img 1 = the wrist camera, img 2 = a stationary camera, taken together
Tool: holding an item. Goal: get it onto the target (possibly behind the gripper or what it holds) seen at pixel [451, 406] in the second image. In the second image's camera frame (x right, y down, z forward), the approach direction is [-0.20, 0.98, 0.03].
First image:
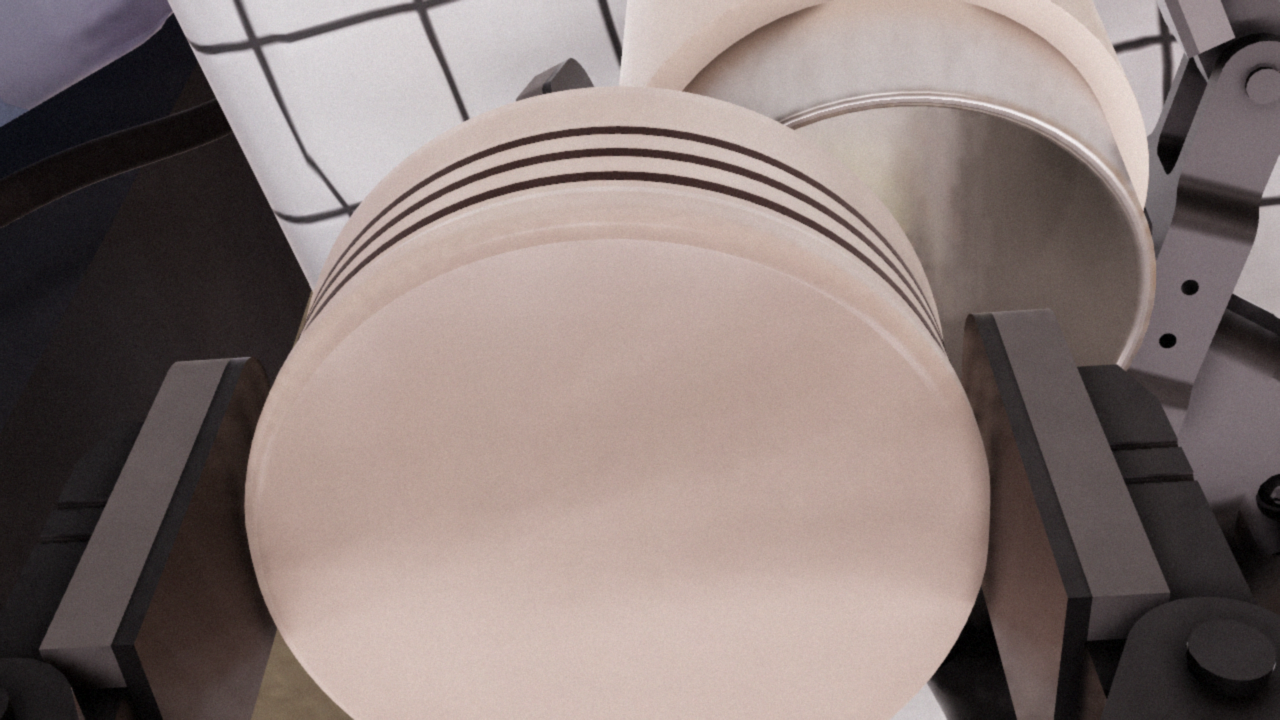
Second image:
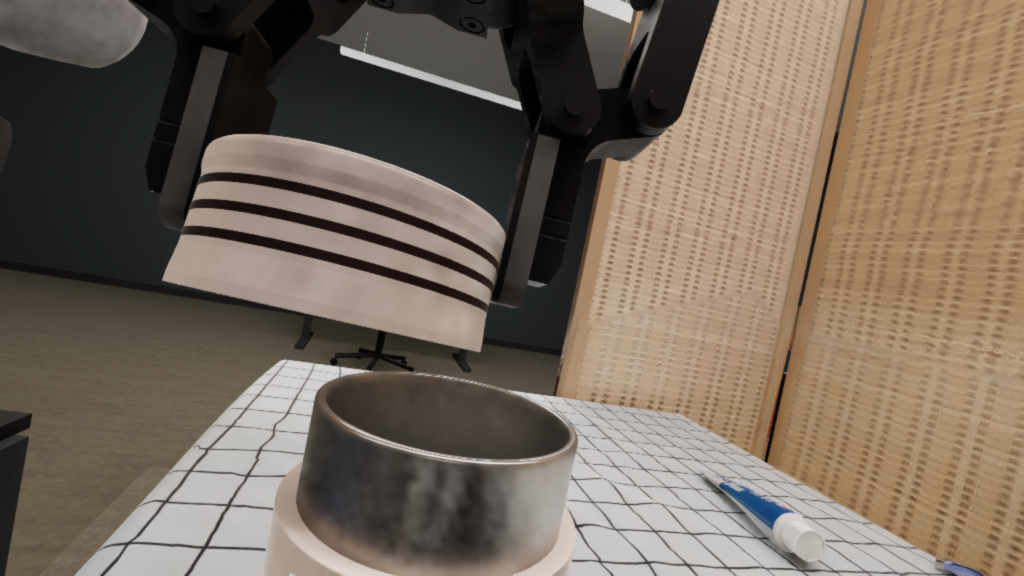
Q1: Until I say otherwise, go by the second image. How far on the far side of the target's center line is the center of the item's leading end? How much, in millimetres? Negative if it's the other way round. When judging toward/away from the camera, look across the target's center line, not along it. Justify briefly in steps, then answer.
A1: The second image: leading end at (337, 320), target at (451, 406)
The first image: leading end at (623, 387), target at (890, 318)
Let g be the gap along the axis, d the offset away from the second image's camera, and s the offset to the right in the second image
s ≈ -27.2 mm
In the second image it looks 13.4 mm out along the axis: 0.96 g + 0.28 d + 0.04 s = 13.4
In the first image it looks 2.8 mm out along the axis: 0.63 g - 0.77 d + 0.02 s = 2.8
Solving: g = 13.2 mm, d = 6.5 mm
Answer: 6.5

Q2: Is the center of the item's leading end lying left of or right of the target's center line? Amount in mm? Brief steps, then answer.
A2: Leading end at (337, 320), target at (451, 406)
Gap along the axis ≈ 13.2 mm
Pushed straight on, it lands at (325, 379)
Its miss has a component of 129.3 px left
Scale that way ≈ 4.75 px/mm
Offset = 129.3 / 4.75 = 27.2 mm
Answer: left, 27.2 mm

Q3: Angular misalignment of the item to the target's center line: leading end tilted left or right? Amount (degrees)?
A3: left, 3°

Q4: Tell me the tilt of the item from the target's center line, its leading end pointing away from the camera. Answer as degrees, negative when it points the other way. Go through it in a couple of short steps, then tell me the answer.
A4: If it were straight, the item would be seen about 81° from end-on
It's seen about 90° from end-on
Its rear end leans 90 - 81 = 9° away from the camera, so its leading end points towards the camera
Answer: -9
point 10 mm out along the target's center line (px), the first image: (900, 379)
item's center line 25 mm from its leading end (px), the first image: (618, 541)
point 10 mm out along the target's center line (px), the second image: (460, 361)
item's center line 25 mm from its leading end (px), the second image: (367, 210)
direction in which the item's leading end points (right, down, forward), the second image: [-0.22, 0.97, -0.14]
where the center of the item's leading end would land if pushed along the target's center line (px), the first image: (628, 306)
